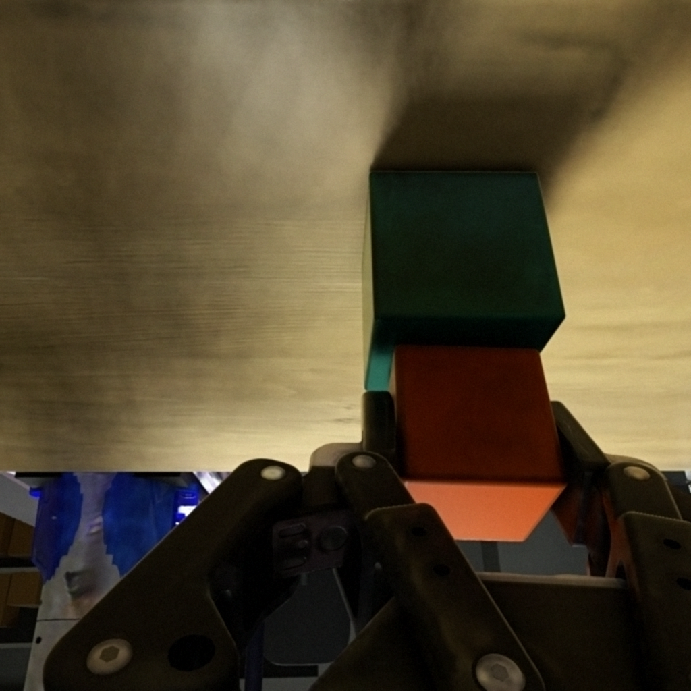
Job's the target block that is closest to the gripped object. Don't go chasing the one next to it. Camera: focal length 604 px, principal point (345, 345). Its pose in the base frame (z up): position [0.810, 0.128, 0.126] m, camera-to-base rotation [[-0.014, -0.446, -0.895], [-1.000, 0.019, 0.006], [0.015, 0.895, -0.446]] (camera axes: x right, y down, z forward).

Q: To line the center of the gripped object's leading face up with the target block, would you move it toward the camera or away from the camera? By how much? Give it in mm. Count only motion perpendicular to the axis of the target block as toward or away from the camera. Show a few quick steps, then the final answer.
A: Leading end at (455, 383), target block at (453, 359)
Gap along the axis ≈ 6.4 mm
Pushed straight on, it lands at (453, 363)
Its miss has a component of 3.9 px away from the camera
Scale that way ≈ 1.39 px/mm
Offset = 3.9 / 1.39 = 2.8 mm
Final answer: toward, 2.8 mm
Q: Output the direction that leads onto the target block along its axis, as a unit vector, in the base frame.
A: [0.00, 0.00, -1.00]
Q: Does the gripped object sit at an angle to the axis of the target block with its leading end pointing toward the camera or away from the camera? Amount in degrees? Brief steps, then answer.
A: If it were straight, the gripped object would be seen about 68° from end-on
It's seen about 57° from end-on
Its tail end leans 68 - 57 = 11° toward the camera, so its leading end points away from the camera
Final answer: away, 11°
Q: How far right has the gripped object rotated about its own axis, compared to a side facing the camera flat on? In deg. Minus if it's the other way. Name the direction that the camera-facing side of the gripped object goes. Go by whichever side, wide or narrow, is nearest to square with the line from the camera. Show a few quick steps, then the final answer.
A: Across its leading end, its midline runs from (388, 381) to (522, 385)
Square to the camera, that would run from (389, 389) to (524, 377)
So it's rolled about 13° right
Final answer: 13
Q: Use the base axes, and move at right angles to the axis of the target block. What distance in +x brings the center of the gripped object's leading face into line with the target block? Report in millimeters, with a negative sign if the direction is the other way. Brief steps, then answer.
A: Move right ≈ 0.1 mm, along [0.19, -0.98, 0.00]
Move away from the camera ≈ -2.8 mm, along [-0.98, -0.19, 0.00]
x: 0.1 × 0.19 + -2.8 × -0.98 = 2.8 mm
Final answer: 2.8
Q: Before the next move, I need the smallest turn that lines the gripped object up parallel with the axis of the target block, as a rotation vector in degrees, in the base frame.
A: [2, -11, 0]
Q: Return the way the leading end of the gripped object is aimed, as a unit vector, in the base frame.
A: [-0.18, -0.04, -0.98]
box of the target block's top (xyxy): [363, 317, 569, 392]
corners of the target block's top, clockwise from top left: (373, 318), (569, 317), (515, 391), (363, 392)
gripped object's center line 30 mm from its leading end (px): (465, 478)
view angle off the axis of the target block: 65°
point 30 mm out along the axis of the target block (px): (464, 459)
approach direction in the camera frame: [-0.01, -0.89, 0.45]
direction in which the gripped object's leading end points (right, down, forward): [0.02, -0.80, 0.60]
